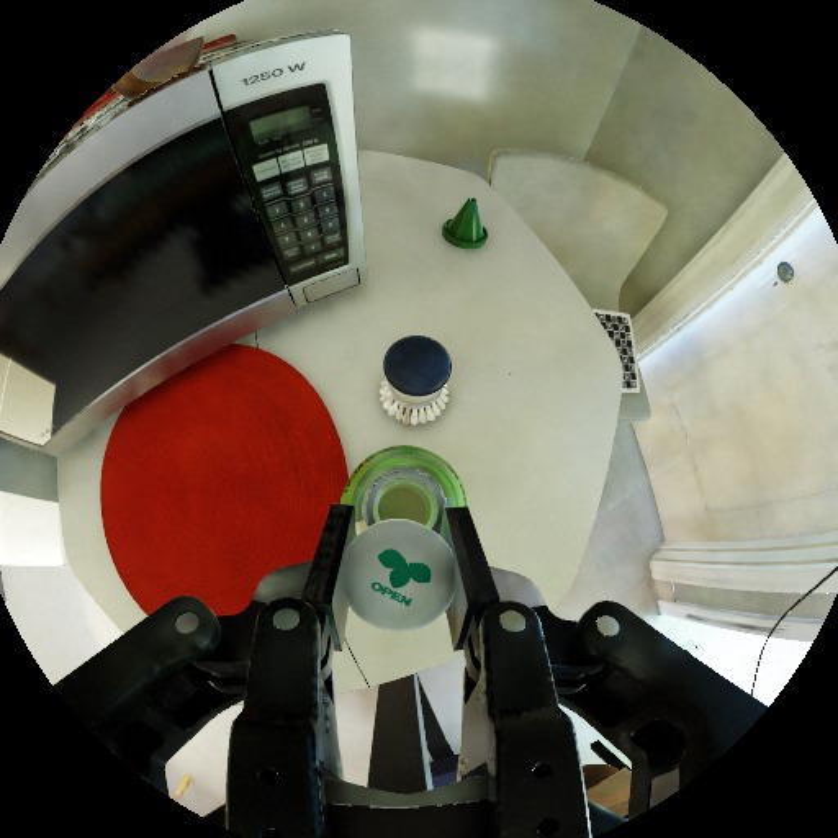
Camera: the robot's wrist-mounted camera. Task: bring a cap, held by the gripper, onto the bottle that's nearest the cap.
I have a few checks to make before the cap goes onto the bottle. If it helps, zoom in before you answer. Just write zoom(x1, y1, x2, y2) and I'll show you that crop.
zoom(240, 410, 510, 680)
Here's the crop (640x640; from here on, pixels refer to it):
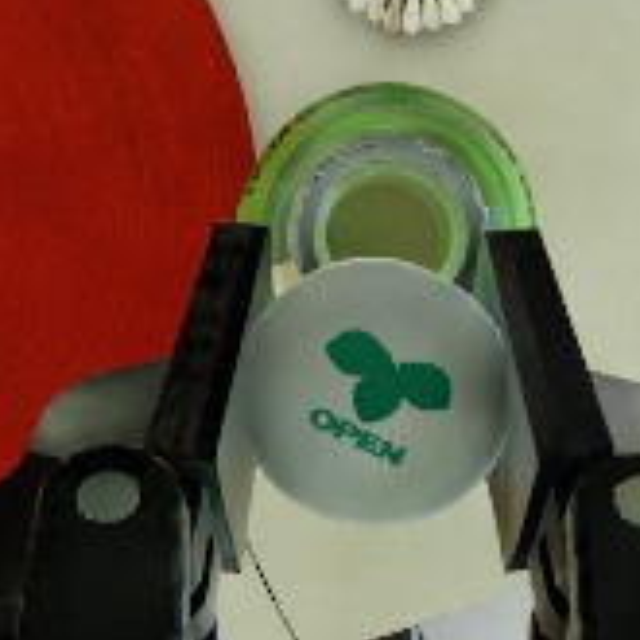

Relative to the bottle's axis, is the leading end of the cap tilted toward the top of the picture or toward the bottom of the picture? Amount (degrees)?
0 degrees

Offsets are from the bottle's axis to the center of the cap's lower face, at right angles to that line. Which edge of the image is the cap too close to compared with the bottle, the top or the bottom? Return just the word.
bottom

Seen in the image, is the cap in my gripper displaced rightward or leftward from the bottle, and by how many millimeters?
Leftward, 2.4 mm

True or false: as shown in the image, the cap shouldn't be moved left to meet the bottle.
True

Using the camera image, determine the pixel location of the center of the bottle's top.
(391, 235)

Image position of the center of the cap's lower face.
(372, 373)

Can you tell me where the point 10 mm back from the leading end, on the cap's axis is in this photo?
(374, 388)

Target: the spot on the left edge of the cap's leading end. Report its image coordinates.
(253, 369)

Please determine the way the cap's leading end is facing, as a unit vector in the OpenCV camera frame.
[-0.08, 0.30, 0.95]

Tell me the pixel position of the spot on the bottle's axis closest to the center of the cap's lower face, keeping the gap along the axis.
(392, 234)

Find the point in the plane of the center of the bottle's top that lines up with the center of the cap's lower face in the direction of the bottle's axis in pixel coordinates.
(373, 364)
